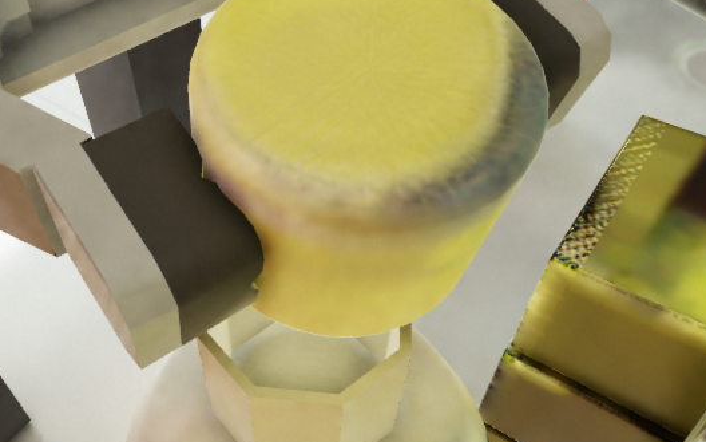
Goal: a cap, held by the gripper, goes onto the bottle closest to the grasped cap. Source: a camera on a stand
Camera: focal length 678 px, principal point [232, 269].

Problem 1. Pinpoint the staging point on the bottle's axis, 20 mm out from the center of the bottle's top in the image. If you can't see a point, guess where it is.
[305, 196]
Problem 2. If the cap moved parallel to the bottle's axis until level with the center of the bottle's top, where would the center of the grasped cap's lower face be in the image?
[331, 255]
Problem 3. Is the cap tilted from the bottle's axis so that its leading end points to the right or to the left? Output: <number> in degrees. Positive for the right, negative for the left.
-6
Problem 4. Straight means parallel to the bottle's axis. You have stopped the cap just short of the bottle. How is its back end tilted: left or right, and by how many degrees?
Right, 6°
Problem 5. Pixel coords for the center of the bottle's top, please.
[304, 306]
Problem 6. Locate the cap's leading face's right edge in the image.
[471, 225]
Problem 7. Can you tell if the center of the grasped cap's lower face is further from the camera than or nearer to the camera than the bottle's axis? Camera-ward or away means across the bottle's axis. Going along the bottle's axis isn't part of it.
Further
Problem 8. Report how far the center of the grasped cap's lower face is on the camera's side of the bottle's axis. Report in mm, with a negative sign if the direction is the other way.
-8.5
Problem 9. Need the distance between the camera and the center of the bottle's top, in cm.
8.7 cm
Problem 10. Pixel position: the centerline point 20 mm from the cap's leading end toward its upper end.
[360, 105]
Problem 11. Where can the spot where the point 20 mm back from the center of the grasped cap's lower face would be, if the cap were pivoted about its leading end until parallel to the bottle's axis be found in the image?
[341, 80]
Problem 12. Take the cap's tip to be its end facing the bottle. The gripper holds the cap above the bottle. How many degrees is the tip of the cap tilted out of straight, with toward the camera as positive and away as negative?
-10°
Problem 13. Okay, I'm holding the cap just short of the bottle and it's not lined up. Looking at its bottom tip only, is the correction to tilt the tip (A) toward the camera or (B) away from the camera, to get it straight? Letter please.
A
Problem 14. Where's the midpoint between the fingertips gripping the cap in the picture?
[392, 216]
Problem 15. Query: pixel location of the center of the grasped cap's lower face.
[333, 214]
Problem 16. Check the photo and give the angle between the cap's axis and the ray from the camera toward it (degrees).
33 deg
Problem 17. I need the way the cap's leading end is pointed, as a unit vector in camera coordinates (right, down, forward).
[0.00, 0.47, 0.89]
